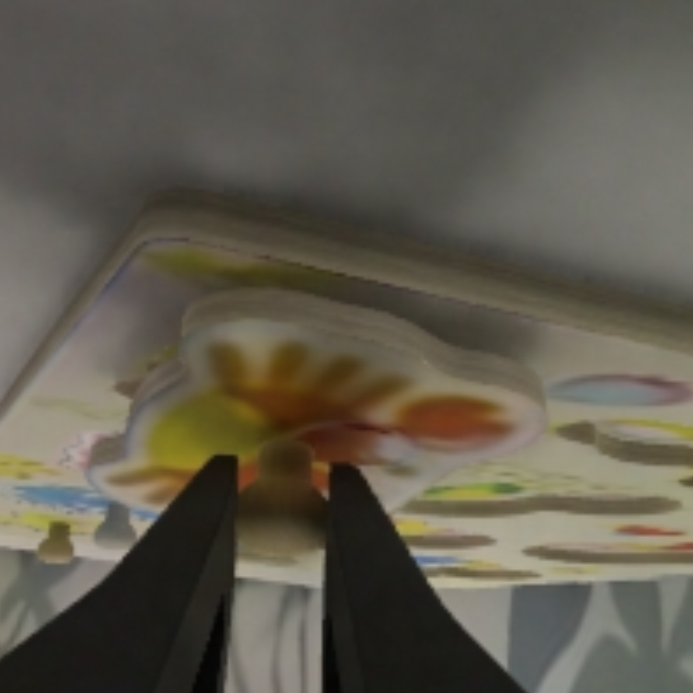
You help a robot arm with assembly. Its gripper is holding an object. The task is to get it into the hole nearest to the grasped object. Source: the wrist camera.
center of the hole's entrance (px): (302, 384)
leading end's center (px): (298, 428)
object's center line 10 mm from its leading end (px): (293, 507)
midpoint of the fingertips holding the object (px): (282, 502)
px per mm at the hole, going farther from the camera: 1.8
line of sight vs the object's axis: 65 degrees
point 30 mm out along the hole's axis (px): (285, 616)
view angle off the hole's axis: 76 degrees
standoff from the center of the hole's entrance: 9.1 mm
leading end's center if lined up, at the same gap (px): (297, 449)
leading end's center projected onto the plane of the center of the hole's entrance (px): (303, 357)
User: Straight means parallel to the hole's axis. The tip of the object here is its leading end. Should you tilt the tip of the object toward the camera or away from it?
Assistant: toward
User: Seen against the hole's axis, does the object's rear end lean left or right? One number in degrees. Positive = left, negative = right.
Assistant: 0
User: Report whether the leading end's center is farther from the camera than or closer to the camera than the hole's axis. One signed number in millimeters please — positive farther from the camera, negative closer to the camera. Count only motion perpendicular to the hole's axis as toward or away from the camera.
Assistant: -13.6
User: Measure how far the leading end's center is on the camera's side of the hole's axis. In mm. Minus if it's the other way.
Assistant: 13.6
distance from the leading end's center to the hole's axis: 13.6 mm
